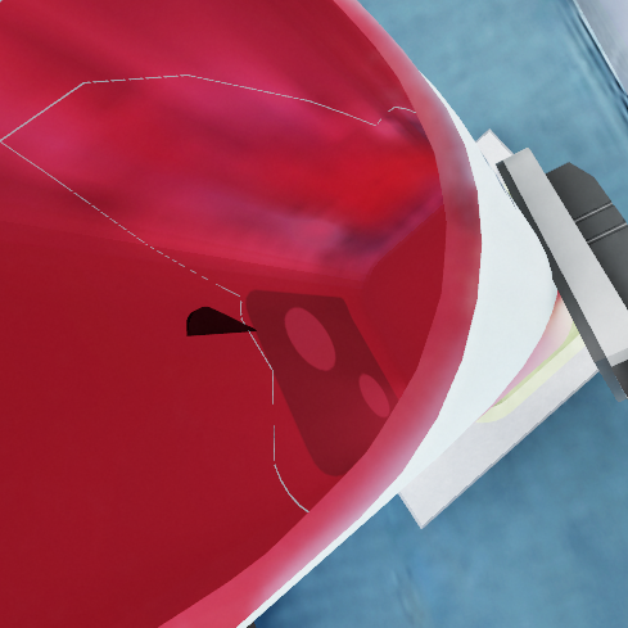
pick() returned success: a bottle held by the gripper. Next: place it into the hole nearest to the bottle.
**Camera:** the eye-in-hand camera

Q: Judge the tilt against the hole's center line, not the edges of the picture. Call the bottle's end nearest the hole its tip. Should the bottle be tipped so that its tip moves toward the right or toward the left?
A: Its tip should move toward the left.
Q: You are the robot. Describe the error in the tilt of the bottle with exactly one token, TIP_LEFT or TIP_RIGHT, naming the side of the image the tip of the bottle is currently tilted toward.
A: TIP_RIGHT
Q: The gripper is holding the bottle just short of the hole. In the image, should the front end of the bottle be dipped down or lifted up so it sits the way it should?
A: up
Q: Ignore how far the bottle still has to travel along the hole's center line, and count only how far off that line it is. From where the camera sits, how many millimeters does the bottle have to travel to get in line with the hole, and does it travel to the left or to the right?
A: 5.0 mm, to the right
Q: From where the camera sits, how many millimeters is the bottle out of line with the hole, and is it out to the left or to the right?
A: 5.0 mm, to the left
